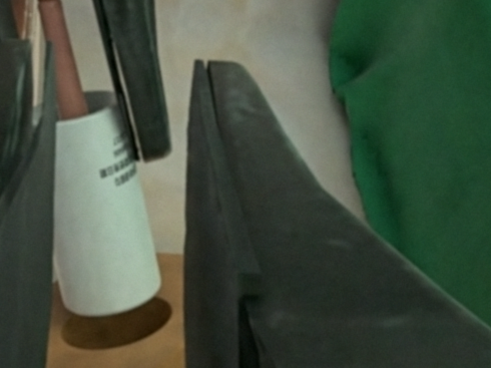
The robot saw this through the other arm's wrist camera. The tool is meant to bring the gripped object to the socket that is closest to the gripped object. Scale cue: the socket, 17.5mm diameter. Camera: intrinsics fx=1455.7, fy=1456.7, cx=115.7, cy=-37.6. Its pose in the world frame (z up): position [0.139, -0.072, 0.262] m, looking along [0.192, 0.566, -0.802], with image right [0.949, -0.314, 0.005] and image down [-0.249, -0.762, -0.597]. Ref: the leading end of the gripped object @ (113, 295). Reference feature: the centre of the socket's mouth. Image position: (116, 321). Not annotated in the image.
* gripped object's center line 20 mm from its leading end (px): (86, 175)
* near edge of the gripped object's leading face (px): (117, 315)
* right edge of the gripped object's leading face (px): (161, 284)
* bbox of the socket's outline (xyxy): [61, 294, 172, 350]
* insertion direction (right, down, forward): [0.21, 0.96, 0.20]
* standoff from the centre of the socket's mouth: 2.2 mm
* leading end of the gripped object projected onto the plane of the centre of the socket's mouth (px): (116, 308)

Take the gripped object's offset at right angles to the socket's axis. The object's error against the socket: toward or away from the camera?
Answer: Away

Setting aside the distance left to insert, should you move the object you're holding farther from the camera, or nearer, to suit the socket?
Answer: Nearer

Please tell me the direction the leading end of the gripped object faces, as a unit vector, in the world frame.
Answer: [-0.01, -0.69, -0.72]

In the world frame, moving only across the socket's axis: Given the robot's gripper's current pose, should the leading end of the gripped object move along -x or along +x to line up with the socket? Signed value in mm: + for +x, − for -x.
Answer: -1.0

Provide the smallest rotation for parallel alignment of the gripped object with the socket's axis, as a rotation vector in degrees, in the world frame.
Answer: [0, -1, 1]

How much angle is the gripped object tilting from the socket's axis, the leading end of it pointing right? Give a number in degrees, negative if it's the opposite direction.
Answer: -1
